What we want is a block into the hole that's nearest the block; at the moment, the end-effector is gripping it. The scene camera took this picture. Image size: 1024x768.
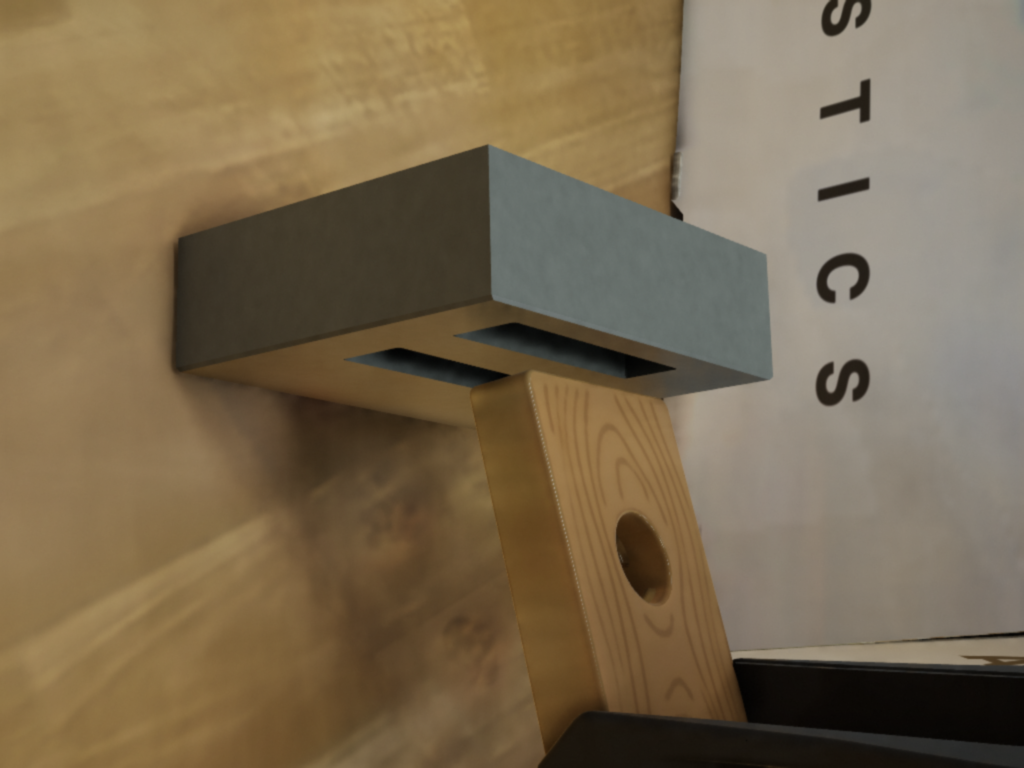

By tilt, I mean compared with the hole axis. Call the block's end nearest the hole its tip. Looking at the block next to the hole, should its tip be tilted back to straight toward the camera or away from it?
Its tip should be tilted back toward the camera.
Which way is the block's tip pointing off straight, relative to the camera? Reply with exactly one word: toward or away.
away
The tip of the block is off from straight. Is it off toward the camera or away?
away
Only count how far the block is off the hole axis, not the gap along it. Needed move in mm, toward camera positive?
6 mm
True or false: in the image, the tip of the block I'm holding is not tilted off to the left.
False
